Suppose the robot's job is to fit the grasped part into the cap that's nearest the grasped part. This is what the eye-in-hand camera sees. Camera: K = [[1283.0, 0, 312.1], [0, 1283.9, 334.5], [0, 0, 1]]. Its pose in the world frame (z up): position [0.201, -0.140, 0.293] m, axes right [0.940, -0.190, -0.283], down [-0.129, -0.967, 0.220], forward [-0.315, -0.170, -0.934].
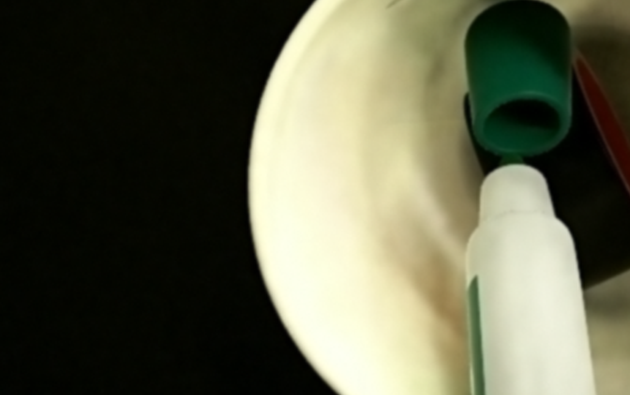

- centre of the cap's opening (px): (521,126)
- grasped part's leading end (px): (511,159)
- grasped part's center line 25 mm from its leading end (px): (521,264)
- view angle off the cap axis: 46 degrees
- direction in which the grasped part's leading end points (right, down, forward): [0.04, -0.76, 0.64]
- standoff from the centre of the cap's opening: 4 mm
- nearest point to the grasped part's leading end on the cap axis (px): (522,143)
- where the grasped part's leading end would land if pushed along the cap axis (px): (510,142)
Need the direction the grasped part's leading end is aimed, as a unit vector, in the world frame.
[-0.07, 0.62, -0.78]
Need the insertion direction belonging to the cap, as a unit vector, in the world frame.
[0.00, 0.68, -0.73]
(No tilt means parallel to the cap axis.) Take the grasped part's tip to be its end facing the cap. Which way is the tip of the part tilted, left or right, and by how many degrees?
Left, 3 degrees
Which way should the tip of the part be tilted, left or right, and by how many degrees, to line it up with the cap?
Right, 3 degrees
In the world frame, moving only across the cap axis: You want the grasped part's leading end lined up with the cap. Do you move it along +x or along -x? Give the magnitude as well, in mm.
3 mm +x
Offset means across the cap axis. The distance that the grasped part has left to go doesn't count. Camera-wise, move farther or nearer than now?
Nearer
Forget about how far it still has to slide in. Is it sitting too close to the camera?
No
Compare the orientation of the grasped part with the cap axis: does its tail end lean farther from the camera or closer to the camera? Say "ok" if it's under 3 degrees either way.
closer
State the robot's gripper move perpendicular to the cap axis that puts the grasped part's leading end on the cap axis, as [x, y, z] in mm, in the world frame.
[2.7, 2.5, 2.3]
